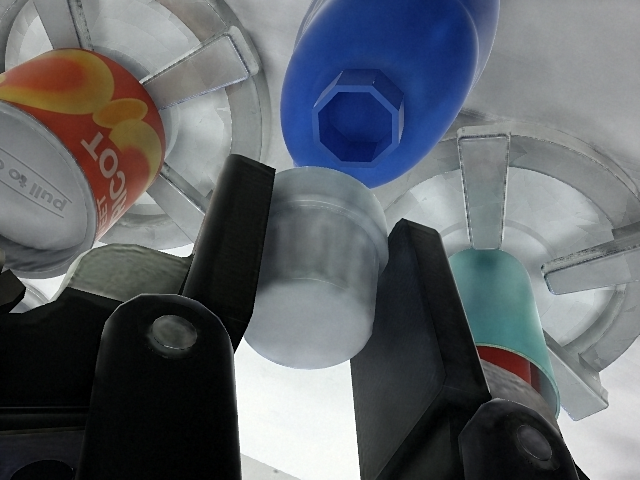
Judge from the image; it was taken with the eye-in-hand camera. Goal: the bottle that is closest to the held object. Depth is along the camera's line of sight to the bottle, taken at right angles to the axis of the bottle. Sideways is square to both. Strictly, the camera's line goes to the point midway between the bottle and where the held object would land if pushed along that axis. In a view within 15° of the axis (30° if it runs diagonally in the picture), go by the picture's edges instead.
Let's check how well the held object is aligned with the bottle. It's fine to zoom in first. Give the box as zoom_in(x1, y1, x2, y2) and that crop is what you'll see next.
zoom_in(150, 30, 520, 400)
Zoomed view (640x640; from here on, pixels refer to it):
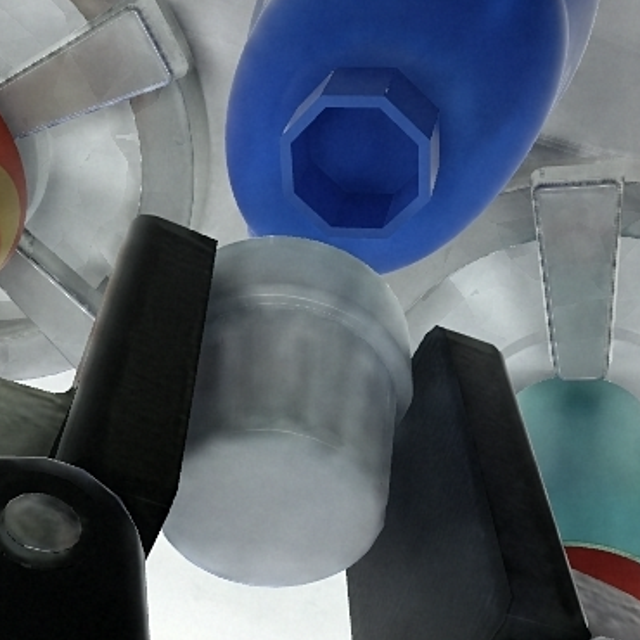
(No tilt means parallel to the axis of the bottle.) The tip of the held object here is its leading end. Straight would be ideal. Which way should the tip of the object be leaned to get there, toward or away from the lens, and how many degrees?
Away from the lens, 3°
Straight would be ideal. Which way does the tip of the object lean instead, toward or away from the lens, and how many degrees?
Toward the lens, 3°
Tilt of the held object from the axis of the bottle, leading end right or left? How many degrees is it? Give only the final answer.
Left, 12°
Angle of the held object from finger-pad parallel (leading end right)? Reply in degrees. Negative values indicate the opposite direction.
+1
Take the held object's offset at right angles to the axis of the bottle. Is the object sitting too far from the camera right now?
Yes
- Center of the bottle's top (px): (354, 168)
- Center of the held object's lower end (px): (281, 341)
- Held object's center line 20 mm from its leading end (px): (271, 485)
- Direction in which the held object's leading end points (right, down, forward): [0.04, -0.61, 0.79]
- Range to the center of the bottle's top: 14.1 cm
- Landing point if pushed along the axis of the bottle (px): (344, 198)
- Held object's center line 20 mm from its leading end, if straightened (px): (229, 461)
